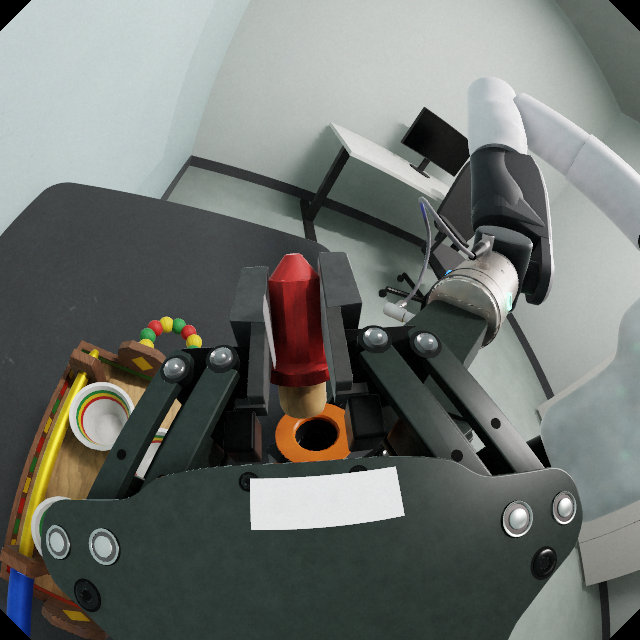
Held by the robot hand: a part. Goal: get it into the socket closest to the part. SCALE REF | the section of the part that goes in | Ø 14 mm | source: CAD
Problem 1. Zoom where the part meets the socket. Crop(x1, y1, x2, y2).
crop(150, 230, 410, 490)
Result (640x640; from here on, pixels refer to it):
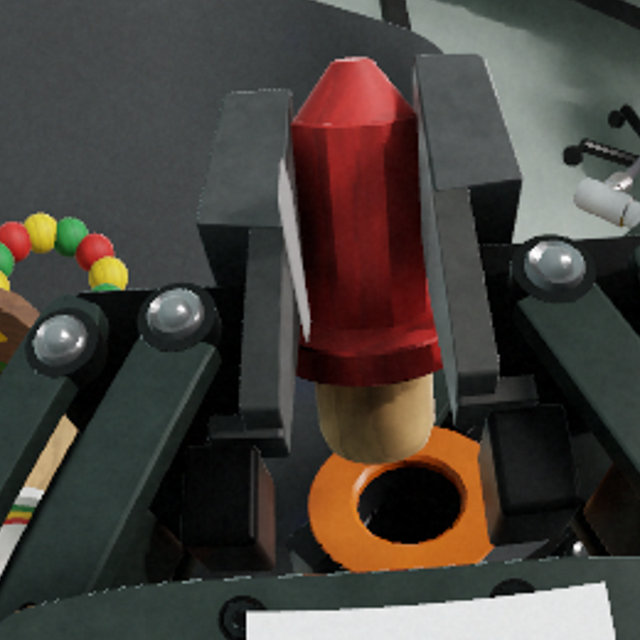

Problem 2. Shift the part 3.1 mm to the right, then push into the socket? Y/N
No. Tilt the part's back end 15° nearer to the camera, pivoting on its leading end. Then make that move, and slide it straight in.
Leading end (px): (378, 436)
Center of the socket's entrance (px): (408, 497)
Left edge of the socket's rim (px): (354, 502)
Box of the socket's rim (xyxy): [354, 456, 462, 542]
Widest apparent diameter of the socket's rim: 109 px
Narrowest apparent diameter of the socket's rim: 85 px
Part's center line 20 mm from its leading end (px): (366, 288)
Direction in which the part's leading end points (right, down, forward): [0.04, 0.95, 0.29]
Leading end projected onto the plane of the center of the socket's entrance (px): (386, 499)
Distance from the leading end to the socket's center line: 3.1 mm
